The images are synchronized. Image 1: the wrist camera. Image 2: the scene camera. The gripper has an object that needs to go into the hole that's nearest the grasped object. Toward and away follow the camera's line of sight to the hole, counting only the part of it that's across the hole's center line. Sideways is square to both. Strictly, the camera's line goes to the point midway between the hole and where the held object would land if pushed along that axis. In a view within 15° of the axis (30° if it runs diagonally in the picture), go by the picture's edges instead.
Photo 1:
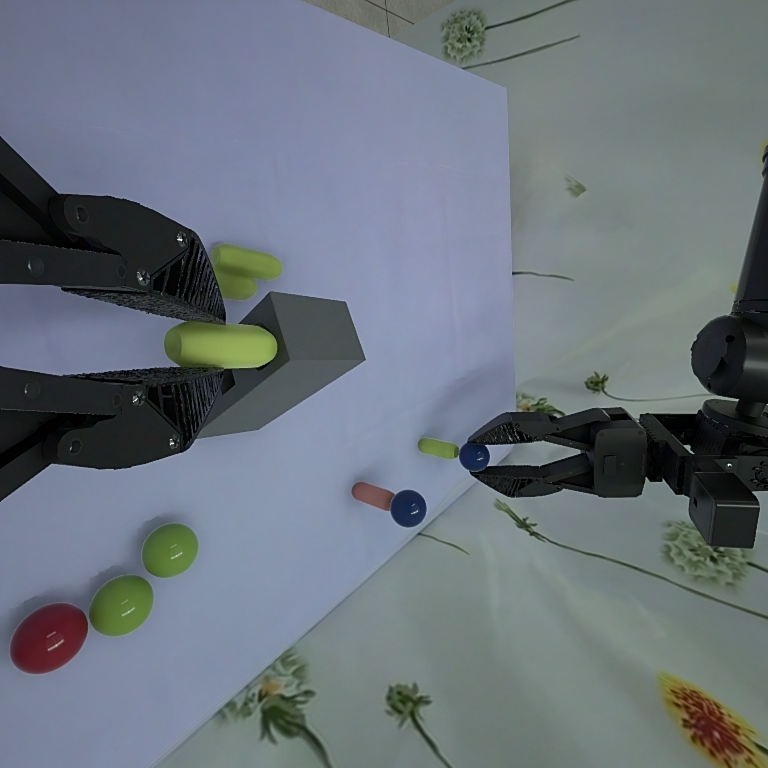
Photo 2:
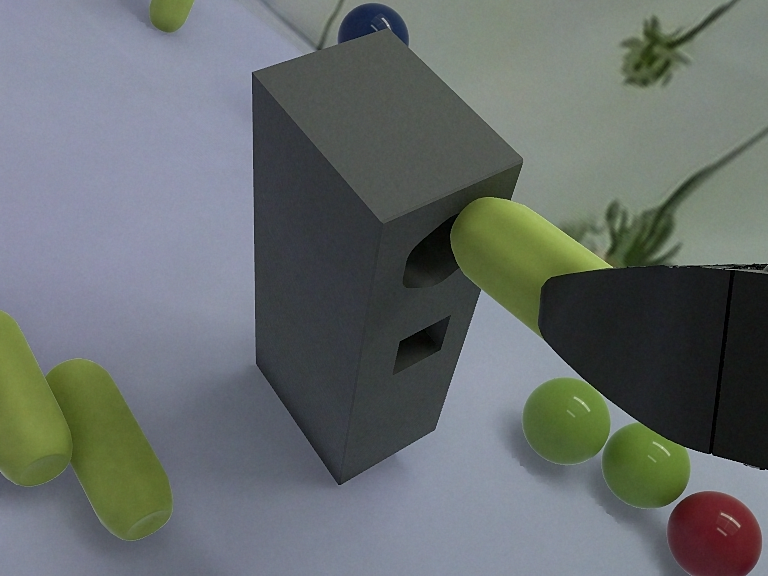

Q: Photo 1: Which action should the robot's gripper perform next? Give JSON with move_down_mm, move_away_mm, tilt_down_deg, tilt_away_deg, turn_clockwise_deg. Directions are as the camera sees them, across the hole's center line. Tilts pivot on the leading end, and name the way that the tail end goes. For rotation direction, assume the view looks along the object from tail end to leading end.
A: {"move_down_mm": -0.1, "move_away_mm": 9.9, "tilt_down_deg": 0, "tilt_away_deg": 9, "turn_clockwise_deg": 0}
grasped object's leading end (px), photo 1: (268, 347)
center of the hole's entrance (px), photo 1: (259, 346)
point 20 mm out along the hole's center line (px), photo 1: (224, 345)
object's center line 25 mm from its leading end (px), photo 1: (228, 345)
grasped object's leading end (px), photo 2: (470, 221)
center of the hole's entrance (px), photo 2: (445, 251)
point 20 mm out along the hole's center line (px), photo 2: (498, 310)
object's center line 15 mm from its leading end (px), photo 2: (517, 257)
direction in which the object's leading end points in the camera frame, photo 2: [-0.63, -0.56, 0.53]
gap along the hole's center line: 1.0 mm
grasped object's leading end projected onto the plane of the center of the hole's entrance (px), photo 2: (468, 219)
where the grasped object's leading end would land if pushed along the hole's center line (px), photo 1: (270, 347)
